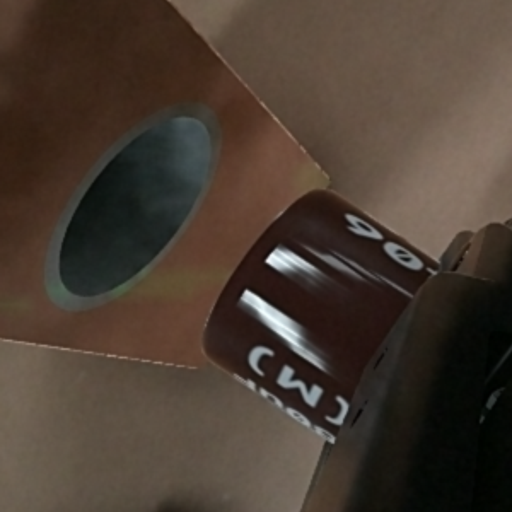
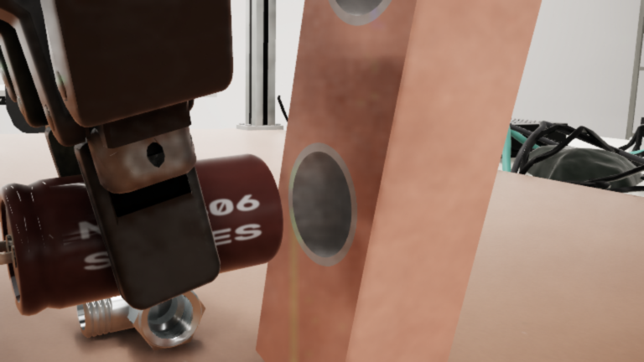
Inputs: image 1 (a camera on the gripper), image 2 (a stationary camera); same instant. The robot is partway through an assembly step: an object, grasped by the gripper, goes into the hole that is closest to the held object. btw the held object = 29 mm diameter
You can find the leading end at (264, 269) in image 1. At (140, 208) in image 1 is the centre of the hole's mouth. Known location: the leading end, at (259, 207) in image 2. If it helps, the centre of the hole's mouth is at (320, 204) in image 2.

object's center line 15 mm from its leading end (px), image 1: (353, 328)
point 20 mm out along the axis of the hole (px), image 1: (254, 281)
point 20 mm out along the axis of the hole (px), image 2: (257, 211)
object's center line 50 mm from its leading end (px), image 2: (58, 242)
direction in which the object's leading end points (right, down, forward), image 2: [0.85, -0.14, 0.51]
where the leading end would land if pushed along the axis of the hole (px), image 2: (325, 201)
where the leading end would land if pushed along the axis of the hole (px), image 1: (144, 191)
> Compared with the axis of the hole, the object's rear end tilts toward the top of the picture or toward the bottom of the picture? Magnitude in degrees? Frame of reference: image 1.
down, 1.1°
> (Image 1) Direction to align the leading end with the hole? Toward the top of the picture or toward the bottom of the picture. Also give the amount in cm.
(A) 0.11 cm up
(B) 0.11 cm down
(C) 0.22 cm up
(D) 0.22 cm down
D
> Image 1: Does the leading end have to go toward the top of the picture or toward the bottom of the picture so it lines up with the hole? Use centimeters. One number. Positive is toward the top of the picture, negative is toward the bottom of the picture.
-0.22
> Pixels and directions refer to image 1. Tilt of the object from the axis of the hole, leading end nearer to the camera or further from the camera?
nearer
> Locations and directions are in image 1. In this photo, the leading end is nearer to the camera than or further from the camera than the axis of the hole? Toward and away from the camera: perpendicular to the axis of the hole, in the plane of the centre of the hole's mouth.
nearer
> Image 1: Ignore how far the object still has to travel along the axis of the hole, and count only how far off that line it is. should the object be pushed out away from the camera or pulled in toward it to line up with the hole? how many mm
pushed out away from the camera, 2.1 mm
